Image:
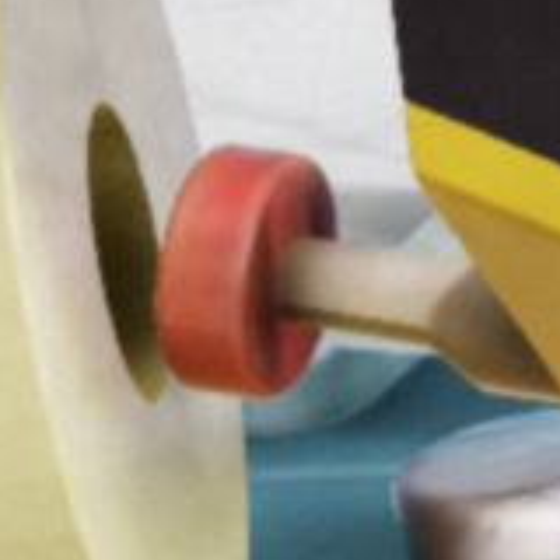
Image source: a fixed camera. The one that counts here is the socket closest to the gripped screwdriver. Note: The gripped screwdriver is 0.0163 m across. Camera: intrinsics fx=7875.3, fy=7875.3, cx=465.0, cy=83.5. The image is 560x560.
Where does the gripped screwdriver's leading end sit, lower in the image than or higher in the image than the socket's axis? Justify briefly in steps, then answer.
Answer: Leading end at [202, 264], socket at [128, 252]
Gap along the axis ≈ 5.1 mm
Pushed straight in, it lands at [127, 277]
Its miss has a component of 24.2 px down in the image
Scale that way ≈ 15.18 px/mm
Offset = 24.2 / 15.18 = 1.6 mm
Answer: lower
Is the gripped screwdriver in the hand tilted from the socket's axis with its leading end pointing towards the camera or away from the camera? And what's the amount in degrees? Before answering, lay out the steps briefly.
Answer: If it were straight, the gripped screwdriver would be seen about 79° from end-on
It's seen about 67° from end-on
Its tail end leans 79 - 67 = 12° towards the camera, so its leading end points away from the camera
Answer: 12° away
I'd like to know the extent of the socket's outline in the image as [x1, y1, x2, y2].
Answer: [87, 102, 168, 403]
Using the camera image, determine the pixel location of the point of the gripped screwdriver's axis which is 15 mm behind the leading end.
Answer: [412, 298]
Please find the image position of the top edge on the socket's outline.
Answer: [101, 101]
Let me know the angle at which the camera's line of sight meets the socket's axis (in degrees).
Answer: 78
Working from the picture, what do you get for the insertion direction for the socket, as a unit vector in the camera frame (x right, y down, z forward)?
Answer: [-0.97, 0.17, 0.16]
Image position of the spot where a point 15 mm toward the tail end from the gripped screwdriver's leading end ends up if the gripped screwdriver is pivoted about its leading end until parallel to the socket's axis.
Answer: [424, 225]
